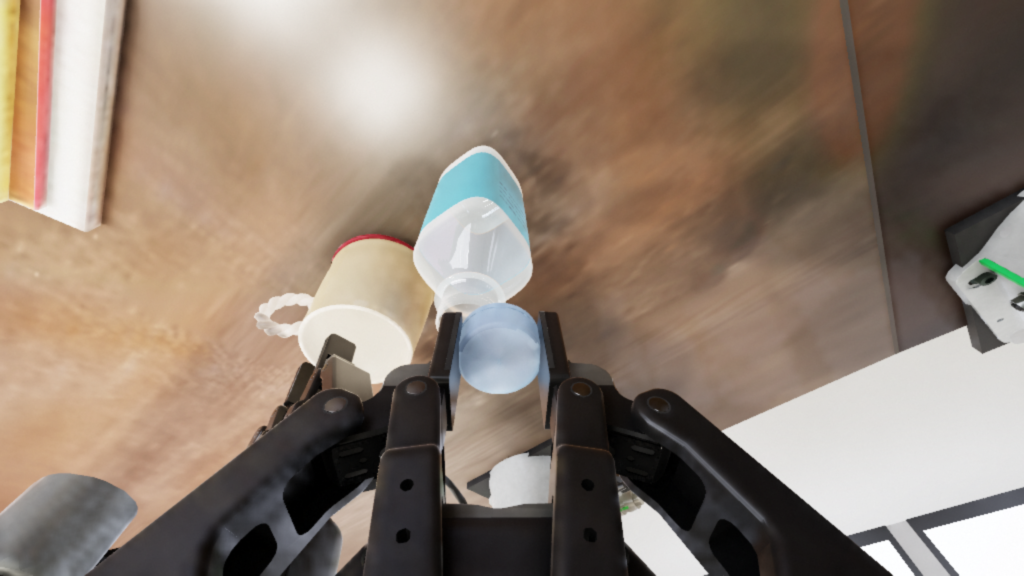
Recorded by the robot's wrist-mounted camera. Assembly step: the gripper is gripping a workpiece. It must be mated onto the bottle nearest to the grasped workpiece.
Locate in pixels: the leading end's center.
x=499, y=337
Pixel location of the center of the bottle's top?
x=467, y=326
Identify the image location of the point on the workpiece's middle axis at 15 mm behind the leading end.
x=499, y=360
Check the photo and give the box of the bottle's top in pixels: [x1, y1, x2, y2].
[435, 300, 499, 349]
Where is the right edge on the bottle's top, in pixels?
x=500, y=327
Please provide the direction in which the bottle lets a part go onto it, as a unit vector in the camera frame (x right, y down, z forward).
[-0.03, -0.59, 0.81]
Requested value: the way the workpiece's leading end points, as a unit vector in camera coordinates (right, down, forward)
[-0.04, -0.40, 0.92]
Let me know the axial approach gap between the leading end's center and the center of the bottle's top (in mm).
11.3 mm
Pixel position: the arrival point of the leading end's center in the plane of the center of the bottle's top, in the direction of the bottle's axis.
x=499, y=318
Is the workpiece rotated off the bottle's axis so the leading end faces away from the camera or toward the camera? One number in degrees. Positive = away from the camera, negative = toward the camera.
+12
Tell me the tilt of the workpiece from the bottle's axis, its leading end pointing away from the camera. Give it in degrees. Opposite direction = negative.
+12
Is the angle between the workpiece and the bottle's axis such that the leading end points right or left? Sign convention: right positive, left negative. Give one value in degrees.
+1
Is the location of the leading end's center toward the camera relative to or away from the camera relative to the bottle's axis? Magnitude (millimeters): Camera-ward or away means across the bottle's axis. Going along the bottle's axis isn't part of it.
Toward, 4.8 mm
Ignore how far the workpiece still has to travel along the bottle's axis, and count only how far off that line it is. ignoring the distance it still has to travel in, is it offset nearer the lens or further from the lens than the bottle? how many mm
nearer the lens, 4.8 mm
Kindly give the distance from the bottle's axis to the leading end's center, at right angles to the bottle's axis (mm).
13.7 mm
